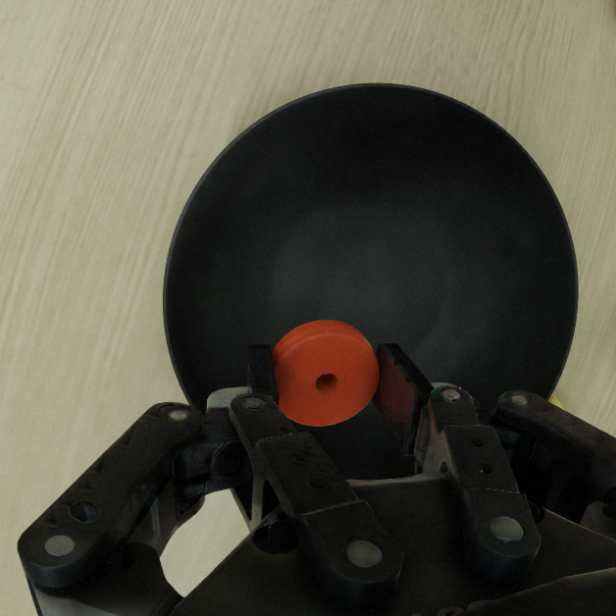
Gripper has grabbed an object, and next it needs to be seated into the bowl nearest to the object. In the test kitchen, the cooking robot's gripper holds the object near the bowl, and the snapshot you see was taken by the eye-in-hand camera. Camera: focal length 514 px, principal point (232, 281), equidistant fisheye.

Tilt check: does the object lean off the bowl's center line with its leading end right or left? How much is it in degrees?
6° left
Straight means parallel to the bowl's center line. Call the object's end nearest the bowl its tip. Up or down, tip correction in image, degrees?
Down 16°
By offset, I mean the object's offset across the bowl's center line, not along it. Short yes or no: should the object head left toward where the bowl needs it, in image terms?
No
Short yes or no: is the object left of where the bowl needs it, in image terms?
Yes
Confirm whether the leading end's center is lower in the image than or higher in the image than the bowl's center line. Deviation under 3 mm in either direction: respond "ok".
Lower
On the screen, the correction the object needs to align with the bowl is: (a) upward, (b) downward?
(a) upward
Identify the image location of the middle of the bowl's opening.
(387, 308)
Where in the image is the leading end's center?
(320, 366)
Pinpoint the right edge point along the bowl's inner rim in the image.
(575, 307)
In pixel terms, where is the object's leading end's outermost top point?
(325, 318)
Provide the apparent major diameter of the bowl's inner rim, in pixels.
420
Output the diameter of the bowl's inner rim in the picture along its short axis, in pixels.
404
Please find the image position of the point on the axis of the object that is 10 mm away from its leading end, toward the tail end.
(325, 382)
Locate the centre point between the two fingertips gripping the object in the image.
(320, 369)
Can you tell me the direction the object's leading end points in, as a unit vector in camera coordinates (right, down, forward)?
[-0.02, -0.38, 0.93]
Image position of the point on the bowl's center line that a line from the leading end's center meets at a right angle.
(399, 317)
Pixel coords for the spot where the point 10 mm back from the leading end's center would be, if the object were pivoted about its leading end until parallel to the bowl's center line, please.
(322, 374)
